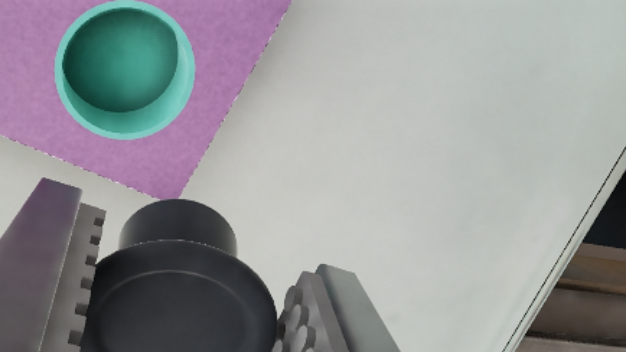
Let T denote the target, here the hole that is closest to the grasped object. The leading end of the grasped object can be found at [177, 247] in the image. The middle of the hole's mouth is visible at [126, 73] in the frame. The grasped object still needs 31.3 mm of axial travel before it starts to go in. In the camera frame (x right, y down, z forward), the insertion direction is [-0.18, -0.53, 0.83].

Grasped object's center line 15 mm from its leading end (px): [173, 322]
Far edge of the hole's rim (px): [144, 130]
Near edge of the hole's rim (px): [105, 10]
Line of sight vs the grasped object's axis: 37°
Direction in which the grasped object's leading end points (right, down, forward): [0.02, -0.62, 0.79]
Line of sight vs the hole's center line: 18°
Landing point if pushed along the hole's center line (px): [148, 154]
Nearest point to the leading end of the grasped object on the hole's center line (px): [151, 150]
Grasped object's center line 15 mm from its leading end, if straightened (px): [198, 312]

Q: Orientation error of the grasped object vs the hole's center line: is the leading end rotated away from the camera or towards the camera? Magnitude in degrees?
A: Towards, 2°

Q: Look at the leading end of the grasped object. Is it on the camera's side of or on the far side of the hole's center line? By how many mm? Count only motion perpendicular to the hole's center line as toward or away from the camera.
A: Far side, 14.8 mm

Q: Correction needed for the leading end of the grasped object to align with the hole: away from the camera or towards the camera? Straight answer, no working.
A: Towards

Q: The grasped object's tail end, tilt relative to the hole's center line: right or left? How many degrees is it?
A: Left, 13°

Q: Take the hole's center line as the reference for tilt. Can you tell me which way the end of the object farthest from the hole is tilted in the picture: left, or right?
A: Left
